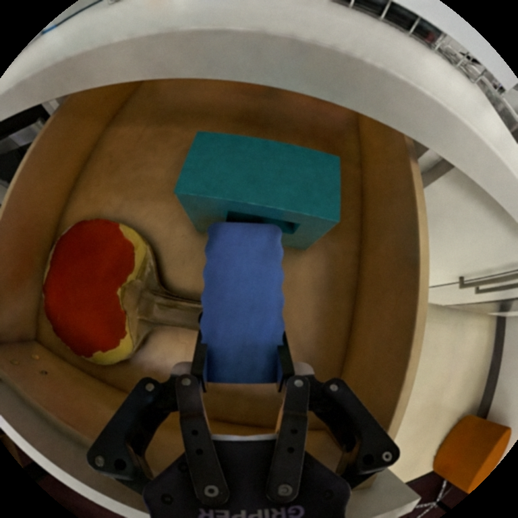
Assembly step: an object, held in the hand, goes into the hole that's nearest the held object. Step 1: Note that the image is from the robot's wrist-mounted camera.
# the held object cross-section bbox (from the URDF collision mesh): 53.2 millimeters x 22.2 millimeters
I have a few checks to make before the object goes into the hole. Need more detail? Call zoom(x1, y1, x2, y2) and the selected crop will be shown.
zoom(150, 110, 400, 360)
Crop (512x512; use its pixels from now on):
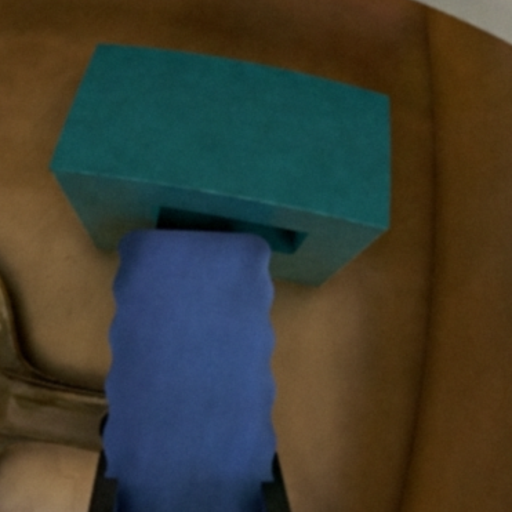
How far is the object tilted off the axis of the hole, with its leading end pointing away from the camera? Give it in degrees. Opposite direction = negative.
6
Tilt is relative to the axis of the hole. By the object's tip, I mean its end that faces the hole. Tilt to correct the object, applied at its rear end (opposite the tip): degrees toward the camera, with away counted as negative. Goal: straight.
-6°
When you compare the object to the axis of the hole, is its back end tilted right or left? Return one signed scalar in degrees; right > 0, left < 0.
8
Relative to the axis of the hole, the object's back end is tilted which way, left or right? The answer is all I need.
Right
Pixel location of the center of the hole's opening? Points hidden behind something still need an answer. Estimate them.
(227, 230)
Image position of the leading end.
(193, 243)
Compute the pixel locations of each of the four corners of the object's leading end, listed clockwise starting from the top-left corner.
(128, 226), (260, 232), (250, 257), (134, 253)
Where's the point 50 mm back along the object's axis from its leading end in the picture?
(189, 381)
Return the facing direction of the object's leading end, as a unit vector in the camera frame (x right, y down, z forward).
[0.01, -0.95, 0.31]
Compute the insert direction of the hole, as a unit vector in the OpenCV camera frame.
[0.16, -0.96, 0.21]
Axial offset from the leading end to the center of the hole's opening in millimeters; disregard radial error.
6.4 mm
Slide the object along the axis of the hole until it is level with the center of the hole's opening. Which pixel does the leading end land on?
(196, 226)
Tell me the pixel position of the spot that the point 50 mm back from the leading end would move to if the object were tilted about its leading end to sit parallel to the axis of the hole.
(167, 380)
